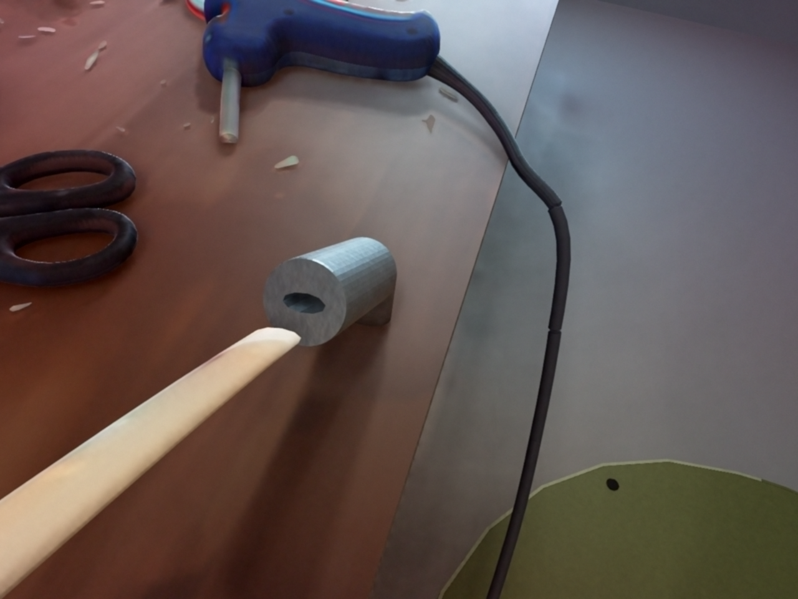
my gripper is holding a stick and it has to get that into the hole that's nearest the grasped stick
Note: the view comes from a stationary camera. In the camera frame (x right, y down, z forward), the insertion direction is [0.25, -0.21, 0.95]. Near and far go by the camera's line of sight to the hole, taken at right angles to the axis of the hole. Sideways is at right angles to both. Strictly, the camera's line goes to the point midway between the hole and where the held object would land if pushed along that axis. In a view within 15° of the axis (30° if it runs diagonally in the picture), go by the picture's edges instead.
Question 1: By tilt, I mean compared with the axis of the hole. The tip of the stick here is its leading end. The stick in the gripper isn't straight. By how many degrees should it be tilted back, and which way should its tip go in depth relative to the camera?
3°, tip away from the camera
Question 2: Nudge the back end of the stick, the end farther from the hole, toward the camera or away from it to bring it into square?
Toward the camera
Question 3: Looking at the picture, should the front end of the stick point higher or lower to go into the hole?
lower
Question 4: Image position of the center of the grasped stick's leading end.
[279, 335]
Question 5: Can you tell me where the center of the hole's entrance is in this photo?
[303, 303]
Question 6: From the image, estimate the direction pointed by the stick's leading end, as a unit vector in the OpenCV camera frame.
[0.27, -0.26, 0.93]
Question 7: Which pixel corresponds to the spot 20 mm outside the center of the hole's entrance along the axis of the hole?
[262, 324]
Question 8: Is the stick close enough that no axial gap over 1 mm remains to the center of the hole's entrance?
No
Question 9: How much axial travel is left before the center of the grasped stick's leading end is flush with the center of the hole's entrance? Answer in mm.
16.2 mm
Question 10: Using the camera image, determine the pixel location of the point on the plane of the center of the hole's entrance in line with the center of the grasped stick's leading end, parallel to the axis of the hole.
[311, 316]
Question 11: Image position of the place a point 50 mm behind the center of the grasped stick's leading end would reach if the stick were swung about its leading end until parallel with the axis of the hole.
[95, 444]
